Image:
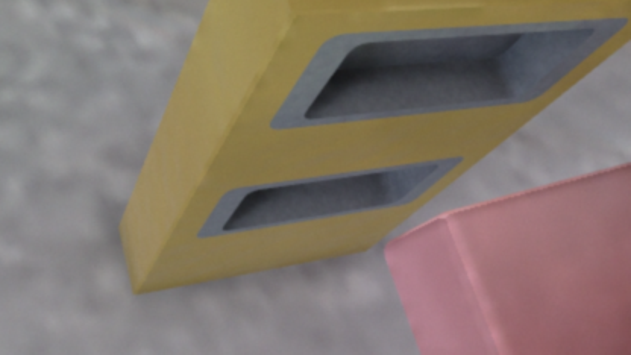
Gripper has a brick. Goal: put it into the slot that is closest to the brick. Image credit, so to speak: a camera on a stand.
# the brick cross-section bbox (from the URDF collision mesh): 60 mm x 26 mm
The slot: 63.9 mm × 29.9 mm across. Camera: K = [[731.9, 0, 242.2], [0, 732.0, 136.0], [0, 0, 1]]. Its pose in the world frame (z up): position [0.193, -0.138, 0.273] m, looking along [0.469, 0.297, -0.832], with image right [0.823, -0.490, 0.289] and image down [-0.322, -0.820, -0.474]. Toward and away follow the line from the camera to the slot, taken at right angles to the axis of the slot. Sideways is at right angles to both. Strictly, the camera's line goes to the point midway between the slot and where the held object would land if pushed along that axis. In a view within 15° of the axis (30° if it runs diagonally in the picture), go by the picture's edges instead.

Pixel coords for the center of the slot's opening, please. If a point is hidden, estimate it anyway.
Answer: (449, 74)

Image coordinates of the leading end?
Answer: (521, 197)

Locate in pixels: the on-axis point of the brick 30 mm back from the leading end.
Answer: (582, 337)

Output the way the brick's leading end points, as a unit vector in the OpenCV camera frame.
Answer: [-0.30, -0.91, 0.28]

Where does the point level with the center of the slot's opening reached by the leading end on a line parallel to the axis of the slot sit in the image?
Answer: (465, 75)

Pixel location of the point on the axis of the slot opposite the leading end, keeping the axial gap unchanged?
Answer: (506, 198)

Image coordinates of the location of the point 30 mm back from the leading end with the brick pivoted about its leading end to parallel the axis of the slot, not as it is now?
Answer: (586, 337)

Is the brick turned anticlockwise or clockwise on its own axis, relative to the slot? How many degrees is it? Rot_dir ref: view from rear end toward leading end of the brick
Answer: Anticlockwise, 1 deg

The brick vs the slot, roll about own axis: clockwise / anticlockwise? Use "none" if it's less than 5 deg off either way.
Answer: none

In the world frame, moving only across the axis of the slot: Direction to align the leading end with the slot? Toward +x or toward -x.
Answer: -x

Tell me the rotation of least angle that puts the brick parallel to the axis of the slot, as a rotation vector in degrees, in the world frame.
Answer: [-6, 2, -4]

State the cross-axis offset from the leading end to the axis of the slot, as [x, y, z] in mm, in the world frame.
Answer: [-4.9, 1.3, 1.2]

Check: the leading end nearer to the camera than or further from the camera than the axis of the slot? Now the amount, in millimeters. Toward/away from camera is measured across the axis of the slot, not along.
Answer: Further, 4 mm

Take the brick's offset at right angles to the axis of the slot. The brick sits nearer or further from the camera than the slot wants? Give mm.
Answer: Further, 4 mm.

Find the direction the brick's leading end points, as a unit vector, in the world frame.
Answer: [0.18, 0.98, 0.11]

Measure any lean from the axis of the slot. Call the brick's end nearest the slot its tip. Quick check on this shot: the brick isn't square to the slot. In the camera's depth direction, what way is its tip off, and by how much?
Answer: Toward the camera, 7°

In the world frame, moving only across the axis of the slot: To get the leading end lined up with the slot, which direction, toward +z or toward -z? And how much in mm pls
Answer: +z, 1 mm
